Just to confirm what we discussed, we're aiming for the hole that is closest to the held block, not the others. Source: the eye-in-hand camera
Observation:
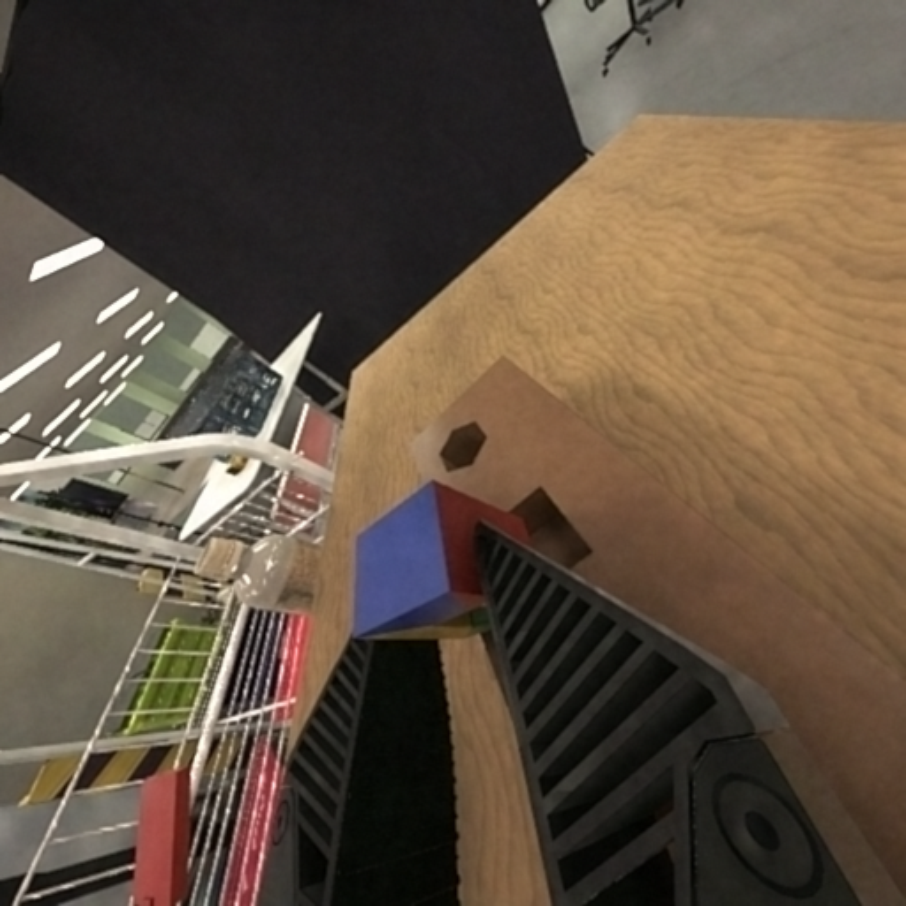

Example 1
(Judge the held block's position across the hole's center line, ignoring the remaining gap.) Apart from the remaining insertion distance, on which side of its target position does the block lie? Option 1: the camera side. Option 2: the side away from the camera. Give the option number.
2
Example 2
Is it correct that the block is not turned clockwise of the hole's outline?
No
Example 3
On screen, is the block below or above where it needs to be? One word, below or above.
below
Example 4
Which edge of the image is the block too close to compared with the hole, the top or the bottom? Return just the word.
bottom
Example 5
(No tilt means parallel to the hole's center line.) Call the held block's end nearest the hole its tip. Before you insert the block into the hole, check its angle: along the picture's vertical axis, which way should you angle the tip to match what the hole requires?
Down
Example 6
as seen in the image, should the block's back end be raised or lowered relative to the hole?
it should be raised.
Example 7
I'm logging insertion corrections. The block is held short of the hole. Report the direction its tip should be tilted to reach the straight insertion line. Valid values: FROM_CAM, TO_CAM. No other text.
FROM_CAM
